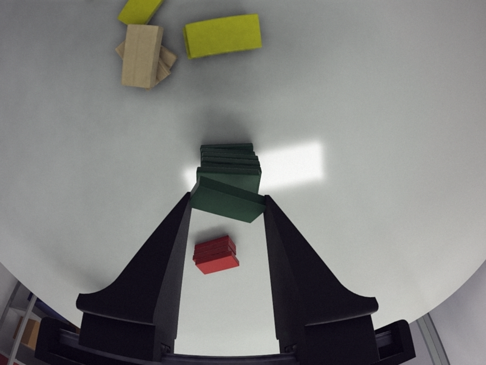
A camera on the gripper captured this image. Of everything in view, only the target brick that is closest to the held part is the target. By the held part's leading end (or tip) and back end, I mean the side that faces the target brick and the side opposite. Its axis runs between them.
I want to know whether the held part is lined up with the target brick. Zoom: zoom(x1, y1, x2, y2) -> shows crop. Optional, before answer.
zoom(150, 110, 280, 240)
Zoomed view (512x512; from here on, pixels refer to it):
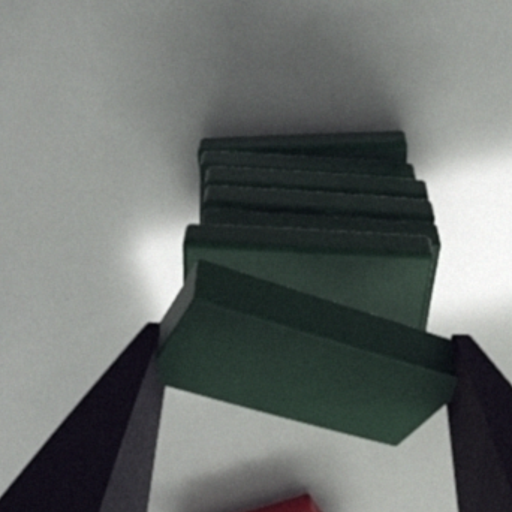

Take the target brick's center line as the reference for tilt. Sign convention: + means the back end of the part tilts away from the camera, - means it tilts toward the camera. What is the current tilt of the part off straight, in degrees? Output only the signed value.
+16

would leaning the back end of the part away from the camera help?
no

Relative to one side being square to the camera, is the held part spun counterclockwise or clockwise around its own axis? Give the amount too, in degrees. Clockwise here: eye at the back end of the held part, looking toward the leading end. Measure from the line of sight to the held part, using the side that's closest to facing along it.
Clockwise, 26°

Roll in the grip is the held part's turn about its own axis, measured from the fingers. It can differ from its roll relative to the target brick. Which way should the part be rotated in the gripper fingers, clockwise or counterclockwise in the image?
Counterclockwise

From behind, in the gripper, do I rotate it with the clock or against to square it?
against

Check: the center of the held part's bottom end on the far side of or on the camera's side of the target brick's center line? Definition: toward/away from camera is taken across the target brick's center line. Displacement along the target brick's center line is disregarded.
Camera's side

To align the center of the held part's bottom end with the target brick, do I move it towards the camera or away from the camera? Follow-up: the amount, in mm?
Away, 9.2 mm

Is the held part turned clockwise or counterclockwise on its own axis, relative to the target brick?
Clockwise

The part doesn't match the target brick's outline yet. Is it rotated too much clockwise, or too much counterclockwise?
It's rotated too much clockwise.

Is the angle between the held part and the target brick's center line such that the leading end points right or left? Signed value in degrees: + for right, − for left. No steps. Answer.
1

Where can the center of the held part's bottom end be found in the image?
(307, 342)

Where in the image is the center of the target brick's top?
(304, 301)

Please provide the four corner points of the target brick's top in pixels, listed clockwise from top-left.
(179, 241), (436, 254), (419, 356), (181, 344)

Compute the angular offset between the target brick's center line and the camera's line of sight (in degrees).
36°

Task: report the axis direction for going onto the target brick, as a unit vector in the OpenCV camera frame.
[-0.05, -0.57, 0.82]

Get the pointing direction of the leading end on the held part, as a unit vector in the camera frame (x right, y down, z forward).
[-0.03, -0.78, 0.63]

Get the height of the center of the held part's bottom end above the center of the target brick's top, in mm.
23.0 mm

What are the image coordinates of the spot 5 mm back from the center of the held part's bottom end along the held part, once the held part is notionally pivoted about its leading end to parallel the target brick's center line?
(307, 364)

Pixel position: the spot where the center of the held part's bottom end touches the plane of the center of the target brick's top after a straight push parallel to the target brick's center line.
(307, 256)
